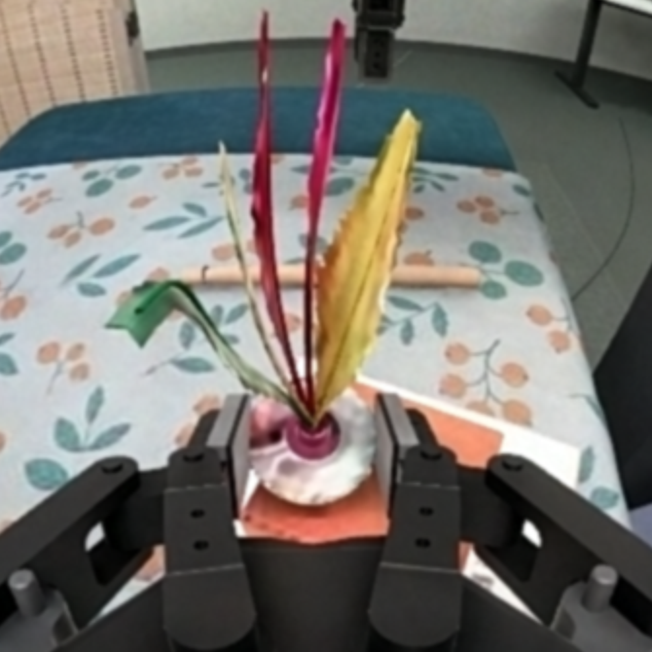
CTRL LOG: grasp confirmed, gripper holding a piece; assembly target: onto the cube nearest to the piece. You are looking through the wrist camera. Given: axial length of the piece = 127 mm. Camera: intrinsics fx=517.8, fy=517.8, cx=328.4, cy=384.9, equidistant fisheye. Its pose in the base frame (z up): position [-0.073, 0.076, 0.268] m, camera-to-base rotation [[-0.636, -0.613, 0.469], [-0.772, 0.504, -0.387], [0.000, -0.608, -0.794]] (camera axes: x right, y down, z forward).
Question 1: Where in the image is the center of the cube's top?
x=381, y=473
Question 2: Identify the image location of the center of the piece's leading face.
x=315, y=447
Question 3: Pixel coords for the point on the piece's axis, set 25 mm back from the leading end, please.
x=315, y=416
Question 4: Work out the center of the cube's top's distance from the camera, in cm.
17.5 cm
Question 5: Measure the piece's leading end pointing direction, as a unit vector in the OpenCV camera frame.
[-0.02, 0.46, 0.89]
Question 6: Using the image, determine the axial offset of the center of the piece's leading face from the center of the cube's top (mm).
10
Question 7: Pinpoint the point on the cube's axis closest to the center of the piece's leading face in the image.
x=383, y=459
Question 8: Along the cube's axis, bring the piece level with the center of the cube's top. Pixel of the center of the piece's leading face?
x=316, y=463
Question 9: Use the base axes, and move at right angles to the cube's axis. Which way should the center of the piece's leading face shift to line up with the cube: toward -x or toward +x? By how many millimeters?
17 mm -x
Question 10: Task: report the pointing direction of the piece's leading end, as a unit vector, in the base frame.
[0.15, -0.10, -0.98]
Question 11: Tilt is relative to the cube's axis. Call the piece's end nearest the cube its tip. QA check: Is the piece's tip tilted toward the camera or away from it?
The tip is tilted 9.9° away from the camera.
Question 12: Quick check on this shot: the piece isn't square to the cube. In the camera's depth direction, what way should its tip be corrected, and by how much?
Toward the camera, 9.9°
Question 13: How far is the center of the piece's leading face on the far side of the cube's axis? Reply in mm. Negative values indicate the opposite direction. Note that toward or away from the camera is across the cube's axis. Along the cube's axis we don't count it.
3
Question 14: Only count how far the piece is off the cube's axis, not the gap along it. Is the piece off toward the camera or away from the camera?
away from the camera
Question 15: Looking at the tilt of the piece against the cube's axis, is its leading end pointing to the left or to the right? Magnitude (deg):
1.8° left
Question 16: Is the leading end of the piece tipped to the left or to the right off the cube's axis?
Left
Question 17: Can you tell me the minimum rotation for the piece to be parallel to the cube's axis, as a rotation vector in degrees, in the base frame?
[6, 8, 0]
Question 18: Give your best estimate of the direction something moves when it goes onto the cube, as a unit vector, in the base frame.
[0.00, 0.00, -1.00]
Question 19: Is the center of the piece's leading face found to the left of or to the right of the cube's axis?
Left
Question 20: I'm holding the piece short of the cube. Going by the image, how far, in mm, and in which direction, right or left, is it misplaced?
22 mm, left
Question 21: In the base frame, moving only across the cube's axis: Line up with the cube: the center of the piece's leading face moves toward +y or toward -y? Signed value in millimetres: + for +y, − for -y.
-14
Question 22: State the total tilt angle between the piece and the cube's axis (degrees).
10.1
